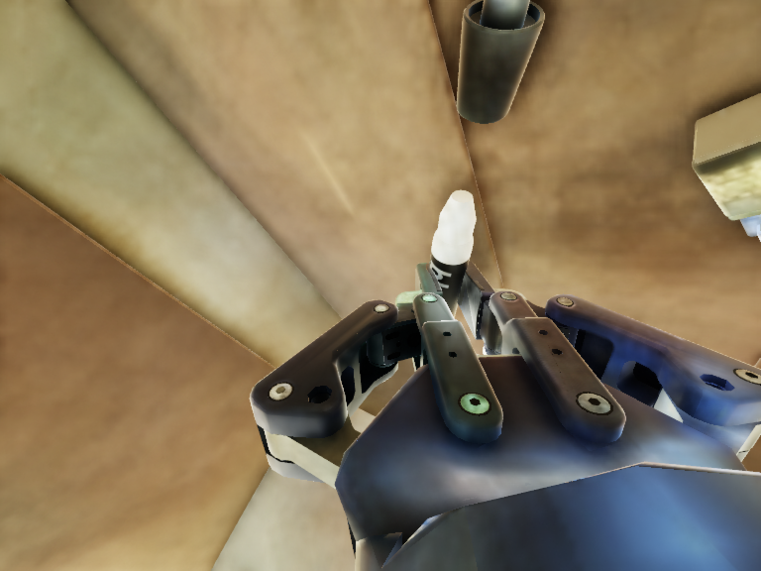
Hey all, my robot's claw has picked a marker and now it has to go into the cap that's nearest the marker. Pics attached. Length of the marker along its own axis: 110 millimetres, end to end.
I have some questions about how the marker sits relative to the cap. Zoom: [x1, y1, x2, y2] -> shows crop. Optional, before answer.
[370, 60, 660, 350]
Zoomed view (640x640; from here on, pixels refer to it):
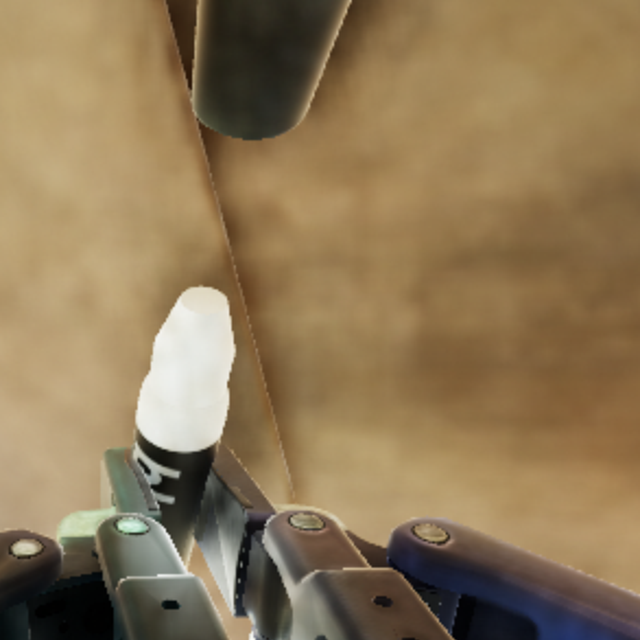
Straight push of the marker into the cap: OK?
Not yet. Swing the marker's tail end 10 degrees away from the viewer, pivoting on its leading end. Move the marker 2.9 mm away from the viewer. Then push it straight in.
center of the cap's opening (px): [248, 103]
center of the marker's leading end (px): [203, 300]
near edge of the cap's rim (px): [241, 136]
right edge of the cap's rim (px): [304, 110]
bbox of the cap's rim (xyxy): [193, 72, 304, 137]
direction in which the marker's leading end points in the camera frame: [-0.01, -0.64, -0.77]
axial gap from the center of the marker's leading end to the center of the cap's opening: 33.2 mm
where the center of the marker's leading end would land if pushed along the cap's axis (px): [245, 116]
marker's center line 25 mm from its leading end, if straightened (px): [183, 392]
